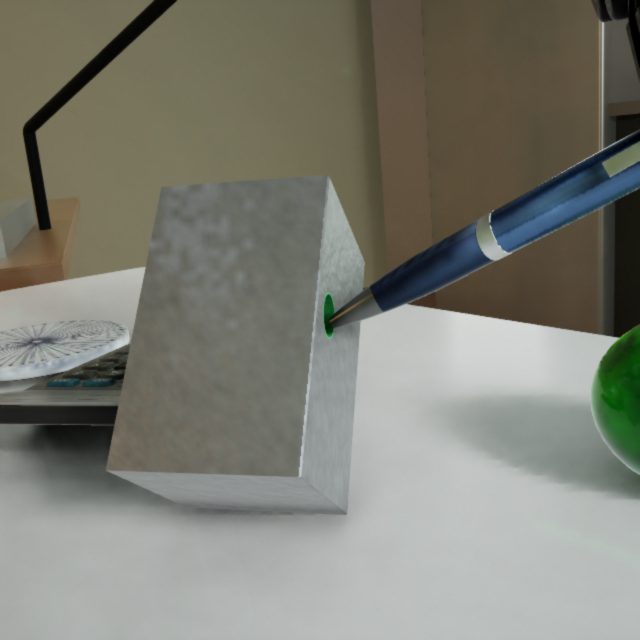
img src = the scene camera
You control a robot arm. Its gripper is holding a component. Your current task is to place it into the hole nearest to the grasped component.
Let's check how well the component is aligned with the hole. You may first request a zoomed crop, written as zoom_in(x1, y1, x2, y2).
zoom_in(260, 210, 440, 390)
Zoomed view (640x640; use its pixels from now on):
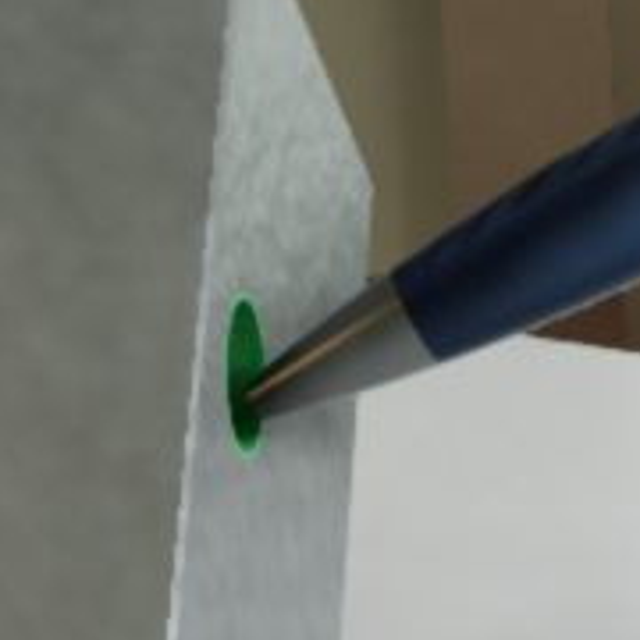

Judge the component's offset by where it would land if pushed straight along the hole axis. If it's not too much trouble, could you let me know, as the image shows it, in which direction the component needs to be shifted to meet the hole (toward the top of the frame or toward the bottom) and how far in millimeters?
Toward the top of the frame, 2.1 mm

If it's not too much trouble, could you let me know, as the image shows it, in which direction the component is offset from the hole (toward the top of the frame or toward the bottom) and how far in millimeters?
Toward the bottom of the frame, 2.1 mm
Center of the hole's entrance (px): (246, 375)
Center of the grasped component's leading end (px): (255, 402)
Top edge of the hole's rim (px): (244, 298)
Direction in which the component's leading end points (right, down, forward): [-0.86, 0.46, 0.23]

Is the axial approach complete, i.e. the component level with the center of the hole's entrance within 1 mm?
Yes
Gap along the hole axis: 0.9 mm
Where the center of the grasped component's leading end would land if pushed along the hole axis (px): (243, 403)
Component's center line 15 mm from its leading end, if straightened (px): (445, 399)
